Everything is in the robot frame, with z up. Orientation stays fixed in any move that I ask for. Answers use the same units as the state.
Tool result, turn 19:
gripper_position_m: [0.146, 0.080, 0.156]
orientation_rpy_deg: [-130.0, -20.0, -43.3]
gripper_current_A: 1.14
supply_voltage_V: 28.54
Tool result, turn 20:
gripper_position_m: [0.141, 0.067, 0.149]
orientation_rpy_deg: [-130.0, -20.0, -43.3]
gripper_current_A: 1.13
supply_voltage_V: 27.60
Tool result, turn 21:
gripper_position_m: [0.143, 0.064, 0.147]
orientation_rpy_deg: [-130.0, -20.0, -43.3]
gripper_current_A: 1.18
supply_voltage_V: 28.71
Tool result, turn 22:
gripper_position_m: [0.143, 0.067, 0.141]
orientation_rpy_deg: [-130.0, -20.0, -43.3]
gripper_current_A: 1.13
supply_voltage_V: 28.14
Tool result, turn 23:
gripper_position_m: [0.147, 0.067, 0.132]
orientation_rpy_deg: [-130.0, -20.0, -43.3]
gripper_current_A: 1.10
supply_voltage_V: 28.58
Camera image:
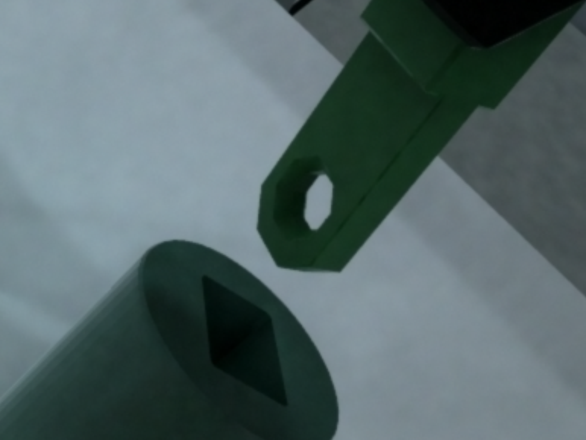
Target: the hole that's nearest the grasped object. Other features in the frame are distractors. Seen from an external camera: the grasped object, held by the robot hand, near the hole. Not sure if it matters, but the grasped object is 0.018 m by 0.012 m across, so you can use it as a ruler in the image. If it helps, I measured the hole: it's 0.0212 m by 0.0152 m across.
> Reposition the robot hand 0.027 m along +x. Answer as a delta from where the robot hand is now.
[0.027, 0.000, 0.000]
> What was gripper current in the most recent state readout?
1.10 A
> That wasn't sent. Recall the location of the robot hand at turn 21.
[0.143, 0.064, 0.147]
